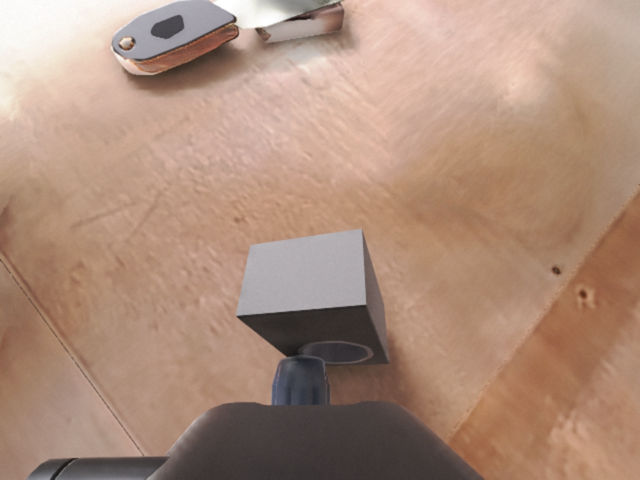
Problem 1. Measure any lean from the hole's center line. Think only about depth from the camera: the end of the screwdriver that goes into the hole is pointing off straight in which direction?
Toward the camera

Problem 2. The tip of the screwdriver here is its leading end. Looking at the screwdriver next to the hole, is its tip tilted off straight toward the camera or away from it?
Its tip is tilted off toward the camera.

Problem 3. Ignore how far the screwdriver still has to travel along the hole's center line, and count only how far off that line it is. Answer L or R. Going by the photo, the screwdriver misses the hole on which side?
L

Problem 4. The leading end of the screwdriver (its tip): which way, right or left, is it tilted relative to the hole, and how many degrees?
Left, 3°

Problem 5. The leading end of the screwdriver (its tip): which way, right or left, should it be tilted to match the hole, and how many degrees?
Right, 3°

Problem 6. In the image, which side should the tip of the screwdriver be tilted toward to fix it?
Right

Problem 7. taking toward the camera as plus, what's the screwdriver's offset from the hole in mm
+2.7 mm

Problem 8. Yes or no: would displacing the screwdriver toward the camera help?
No

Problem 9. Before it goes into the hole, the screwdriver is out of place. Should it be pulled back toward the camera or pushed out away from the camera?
Pushed out
